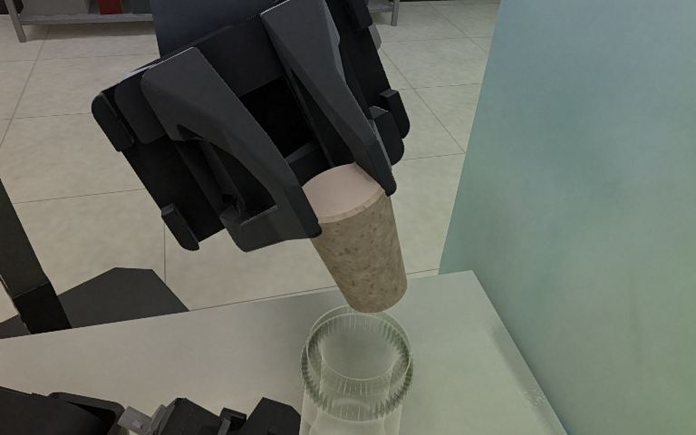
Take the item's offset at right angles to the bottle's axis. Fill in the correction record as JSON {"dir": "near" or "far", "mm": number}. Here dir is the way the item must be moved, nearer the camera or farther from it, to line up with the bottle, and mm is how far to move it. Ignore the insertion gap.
{"dir": "near", "mm": 8}

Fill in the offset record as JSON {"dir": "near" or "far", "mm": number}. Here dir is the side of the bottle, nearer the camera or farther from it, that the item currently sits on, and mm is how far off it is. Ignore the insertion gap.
{"dir": "far", "mm": 8}

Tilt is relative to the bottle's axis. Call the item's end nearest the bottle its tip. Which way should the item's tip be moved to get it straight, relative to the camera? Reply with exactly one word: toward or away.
away

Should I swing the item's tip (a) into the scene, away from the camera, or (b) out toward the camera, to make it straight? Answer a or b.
a

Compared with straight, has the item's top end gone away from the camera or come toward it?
Away

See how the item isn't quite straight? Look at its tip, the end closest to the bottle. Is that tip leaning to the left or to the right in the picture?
Right

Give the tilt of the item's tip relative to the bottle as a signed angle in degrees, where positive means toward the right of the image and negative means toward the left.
+21°

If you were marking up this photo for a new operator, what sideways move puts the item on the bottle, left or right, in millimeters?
Left, 3 mm
